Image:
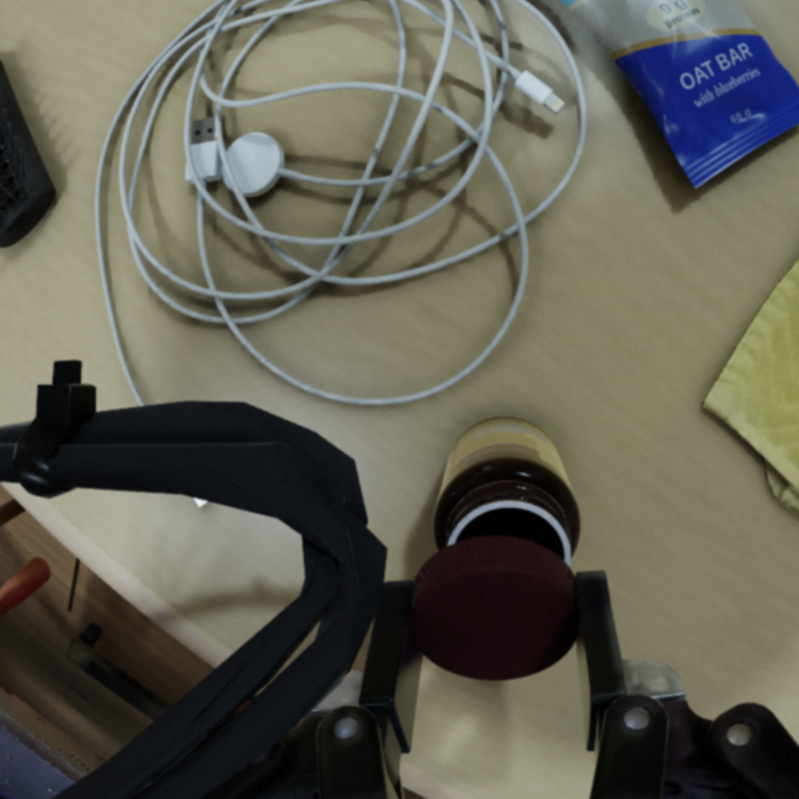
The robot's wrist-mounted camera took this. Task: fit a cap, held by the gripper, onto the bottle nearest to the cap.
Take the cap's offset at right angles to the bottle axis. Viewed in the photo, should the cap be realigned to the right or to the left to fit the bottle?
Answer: Right
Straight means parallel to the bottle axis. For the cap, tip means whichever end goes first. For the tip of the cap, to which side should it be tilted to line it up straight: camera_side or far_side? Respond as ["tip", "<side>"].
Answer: ["tip", "far_side"]
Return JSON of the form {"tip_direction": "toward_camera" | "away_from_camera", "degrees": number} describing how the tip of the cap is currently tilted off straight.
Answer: {"tip_direction": "toward_camera", "degrees": 16}
